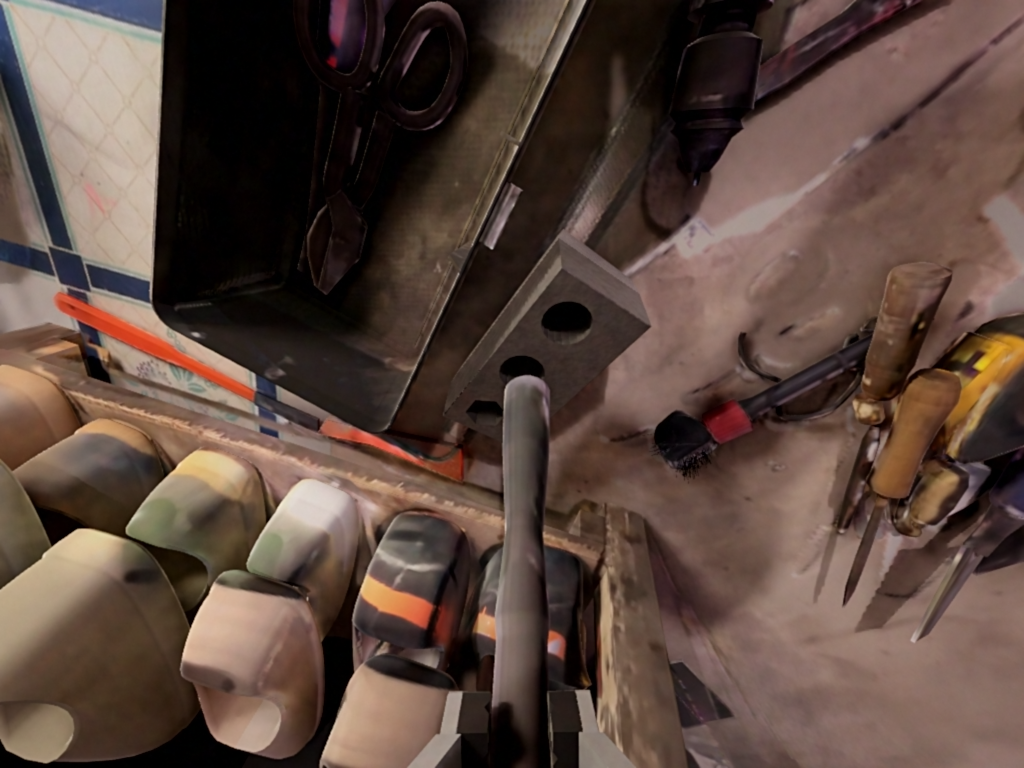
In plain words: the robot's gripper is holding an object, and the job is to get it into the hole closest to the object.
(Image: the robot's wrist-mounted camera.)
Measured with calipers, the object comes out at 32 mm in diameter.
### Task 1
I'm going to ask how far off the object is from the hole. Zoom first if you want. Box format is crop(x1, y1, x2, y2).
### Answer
crop(420, 310, 650, 540)
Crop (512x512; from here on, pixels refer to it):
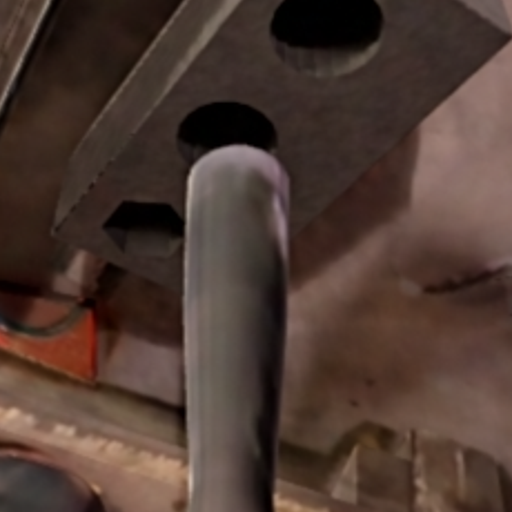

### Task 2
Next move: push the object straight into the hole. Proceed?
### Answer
Not yet. Swing the object's back end 2 deg away from the camera, pivoting on its leading end. Shift the object 4.5 mm left. Then guide it straight in.

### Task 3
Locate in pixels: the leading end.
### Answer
(239, 167)

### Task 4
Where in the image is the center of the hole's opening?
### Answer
(226, 141)

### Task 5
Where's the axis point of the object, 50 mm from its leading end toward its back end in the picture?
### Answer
(236, 281)

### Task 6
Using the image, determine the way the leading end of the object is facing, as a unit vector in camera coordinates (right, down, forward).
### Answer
[0.04, -0.65, 0.76]

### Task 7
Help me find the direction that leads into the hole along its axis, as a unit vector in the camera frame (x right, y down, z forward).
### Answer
[0.05, -0.68, 0.73]

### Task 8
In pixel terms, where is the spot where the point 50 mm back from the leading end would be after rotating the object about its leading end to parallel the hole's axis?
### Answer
(235, 285)

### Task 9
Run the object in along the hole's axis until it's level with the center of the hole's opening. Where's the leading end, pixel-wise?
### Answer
(240, 141)

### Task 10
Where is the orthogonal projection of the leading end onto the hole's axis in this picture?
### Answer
(225, 167)
